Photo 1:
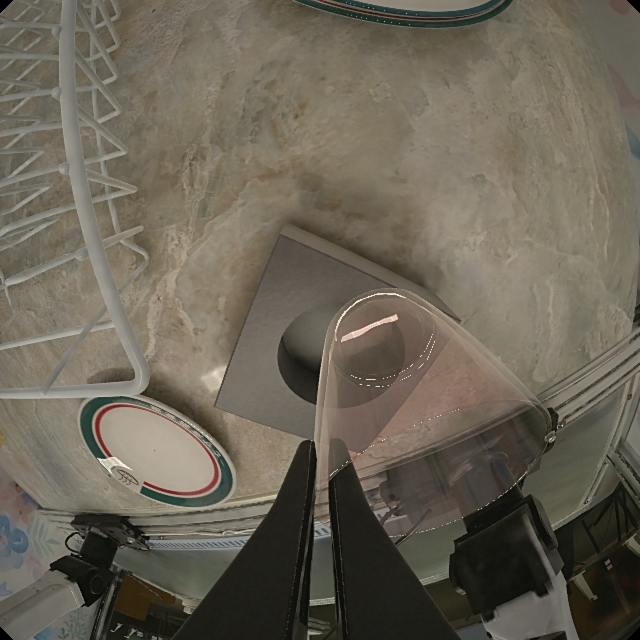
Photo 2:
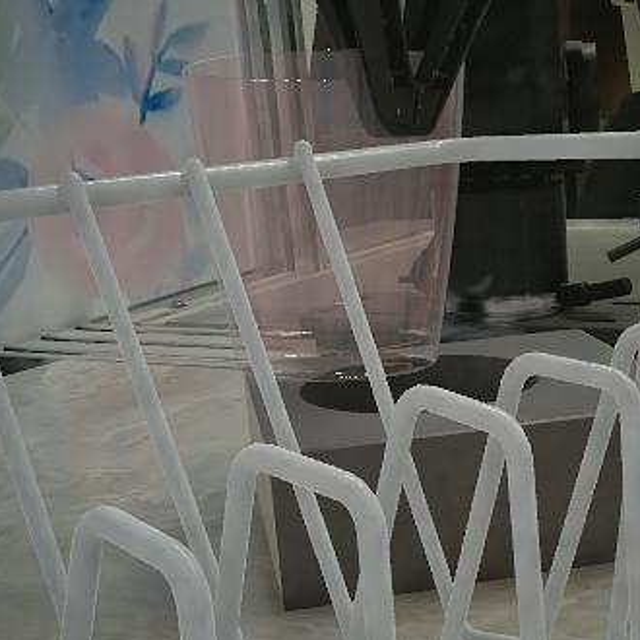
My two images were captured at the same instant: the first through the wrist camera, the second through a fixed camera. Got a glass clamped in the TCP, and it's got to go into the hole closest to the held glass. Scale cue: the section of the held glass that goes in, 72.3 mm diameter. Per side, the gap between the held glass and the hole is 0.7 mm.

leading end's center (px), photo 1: [381, 339]
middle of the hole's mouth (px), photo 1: [342, 360]
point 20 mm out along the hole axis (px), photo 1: [345, 381]
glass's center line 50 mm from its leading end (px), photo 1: [409, 405]
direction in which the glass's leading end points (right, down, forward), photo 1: [-0.07, -0.49, 0.87]
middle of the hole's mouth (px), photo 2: [419, 381]
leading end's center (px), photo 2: [338, 367]
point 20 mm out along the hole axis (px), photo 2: [414, 317]
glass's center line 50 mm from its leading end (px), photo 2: [331, 204]
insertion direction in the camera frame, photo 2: [0.07, 0.97, 0.24]
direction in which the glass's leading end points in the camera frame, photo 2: [0.04, 0.99, 0.16]
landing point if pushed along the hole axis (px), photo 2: [340, 381]
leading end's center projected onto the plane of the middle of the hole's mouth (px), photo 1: [380, 335]

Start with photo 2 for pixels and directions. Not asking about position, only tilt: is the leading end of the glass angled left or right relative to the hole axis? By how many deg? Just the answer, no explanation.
left, 2 degrees

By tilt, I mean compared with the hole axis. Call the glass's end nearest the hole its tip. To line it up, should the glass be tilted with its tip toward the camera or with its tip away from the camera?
Tilt it 5° with its tip away from the camera.

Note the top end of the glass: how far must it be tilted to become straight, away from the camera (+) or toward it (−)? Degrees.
-5°

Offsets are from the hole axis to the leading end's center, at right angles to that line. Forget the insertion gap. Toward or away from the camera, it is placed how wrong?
Too far away from the camera
